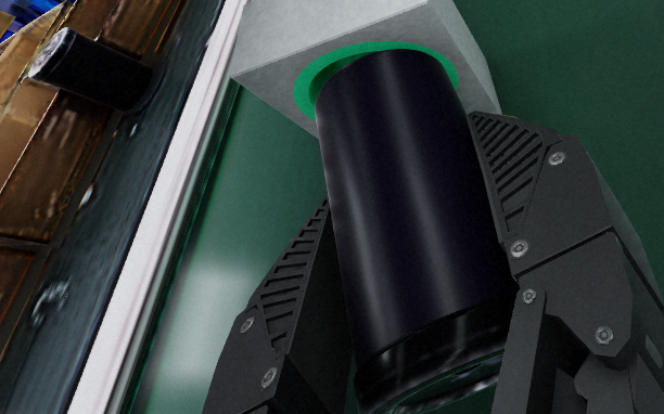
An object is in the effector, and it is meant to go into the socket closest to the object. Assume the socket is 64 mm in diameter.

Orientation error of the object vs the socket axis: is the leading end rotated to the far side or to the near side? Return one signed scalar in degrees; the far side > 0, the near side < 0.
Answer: 5
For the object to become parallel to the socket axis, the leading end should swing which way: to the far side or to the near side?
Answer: Near side
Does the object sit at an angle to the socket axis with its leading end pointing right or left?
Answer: Left
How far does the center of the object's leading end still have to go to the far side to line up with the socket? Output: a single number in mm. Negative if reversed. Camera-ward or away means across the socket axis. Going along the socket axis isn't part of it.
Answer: 8
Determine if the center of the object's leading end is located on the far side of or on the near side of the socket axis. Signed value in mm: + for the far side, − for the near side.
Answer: -8
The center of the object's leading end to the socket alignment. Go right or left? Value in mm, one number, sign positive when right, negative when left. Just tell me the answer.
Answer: -2
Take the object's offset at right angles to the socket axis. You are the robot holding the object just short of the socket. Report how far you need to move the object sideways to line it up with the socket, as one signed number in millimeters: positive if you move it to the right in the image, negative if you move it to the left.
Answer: -2 mm
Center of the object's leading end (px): (382, 96)
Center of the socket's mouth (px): (377, 91)
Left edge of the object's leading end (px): (314, 113)
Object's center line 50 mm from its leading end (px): (417, 206)
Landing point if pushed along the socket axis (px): (381, 81)
